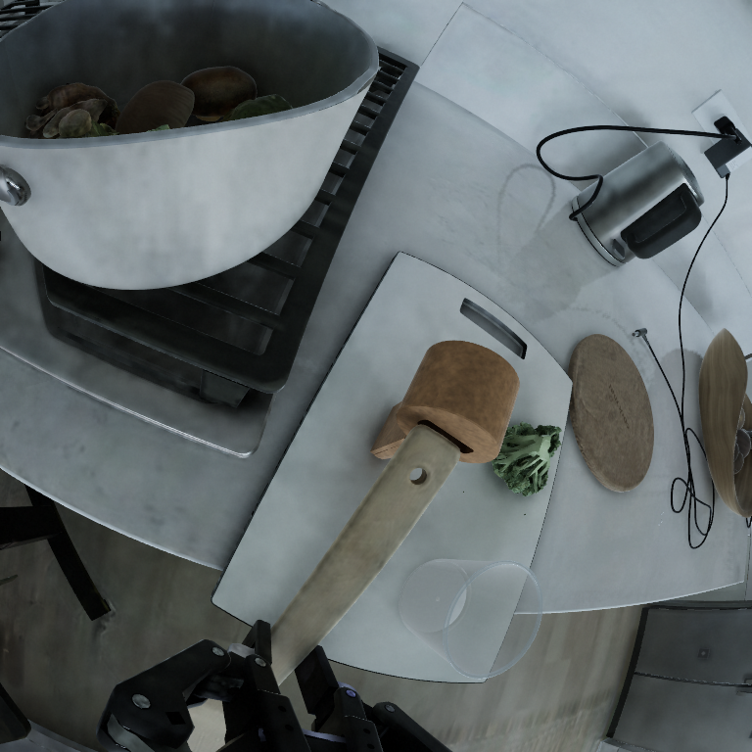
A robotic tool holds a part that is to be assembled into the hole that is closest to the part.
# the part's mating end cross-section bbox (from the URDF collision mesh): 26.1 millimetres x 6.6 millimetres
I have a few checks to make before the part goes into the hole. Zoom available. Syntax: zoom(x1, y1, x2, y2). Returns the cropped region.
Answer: zoom(280, 350, 590, 660)
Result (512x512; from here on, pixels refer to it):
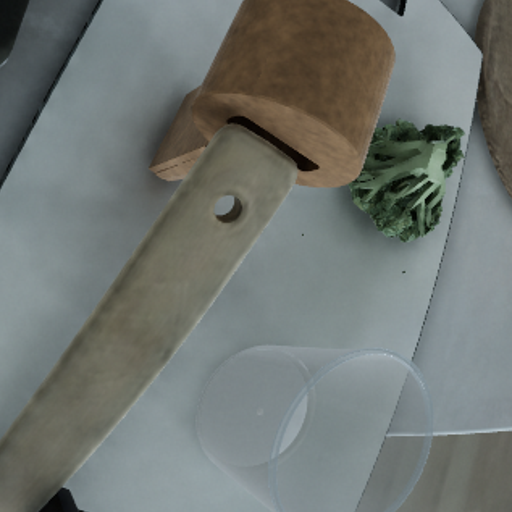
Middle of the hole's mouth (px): (273, 144)
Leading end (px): (267, 141)
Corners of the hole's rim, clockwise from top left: (222, 120), (240, 113), (323, 168), (302, 172)
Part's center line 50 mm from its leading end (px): (161, 295)
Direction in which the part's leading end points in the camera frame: [0.56, -0.83, 0.06]
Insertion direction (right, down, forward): [0.43, -0.78, 0.45]
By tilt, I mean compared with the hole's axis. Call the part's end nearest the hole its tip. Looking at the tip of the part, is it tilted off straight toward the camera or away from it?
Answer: Toward
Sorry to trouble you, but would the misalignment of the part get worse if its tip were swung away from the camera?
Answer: No
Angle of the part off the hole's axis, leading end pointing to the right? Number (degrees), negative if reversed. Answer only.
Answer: 11
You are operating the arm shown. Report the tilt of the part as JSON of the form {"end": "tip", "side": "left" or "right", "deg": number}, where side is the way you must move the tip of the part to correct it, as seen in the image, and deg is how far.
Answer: {"end": "tip", "side": "left", "deg": 11}
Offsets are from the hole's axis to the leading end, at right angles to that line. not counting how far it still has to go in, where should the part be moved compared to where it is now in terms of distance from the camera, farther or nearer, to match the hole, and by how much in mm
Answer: farther, 5.6 mm
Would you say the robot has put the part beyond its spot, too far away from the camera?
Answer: No
